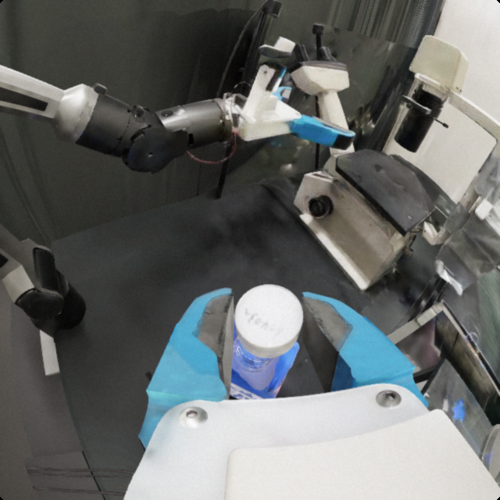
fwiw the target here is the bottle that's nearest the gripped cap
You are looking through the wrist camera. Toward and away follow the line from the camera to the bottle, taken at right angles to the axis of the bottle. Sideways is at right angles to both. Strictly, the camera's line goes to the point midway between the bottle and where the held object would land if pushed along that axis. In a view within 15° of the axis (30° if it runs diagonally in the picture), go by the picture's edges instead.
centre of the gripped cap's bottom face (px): (268, 327)
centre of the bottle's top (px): (258, 341)
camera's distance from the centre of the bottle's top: 18.9 cm
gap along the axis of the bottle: 33.4 mm
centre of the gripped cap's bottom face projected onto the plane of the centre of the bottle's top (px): (258, 341)
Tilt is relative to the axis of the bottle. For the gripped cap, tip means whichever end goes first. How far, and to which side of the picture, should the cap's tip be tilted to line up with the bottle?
8° to the left
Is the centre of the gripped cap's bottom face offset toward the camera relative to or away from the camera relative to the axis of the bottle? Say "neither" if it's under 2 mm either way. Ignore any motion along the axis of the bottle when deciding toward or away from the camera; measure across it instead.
neither
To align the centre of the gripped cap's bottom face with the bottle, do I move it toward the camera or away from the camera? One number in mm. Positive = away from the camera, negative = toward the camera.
-0.1
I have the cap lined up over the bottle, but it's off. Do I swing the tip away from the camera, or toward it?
Toward the camera.
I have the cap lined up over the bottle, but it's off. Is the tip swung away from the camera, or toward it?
Away from the camera.
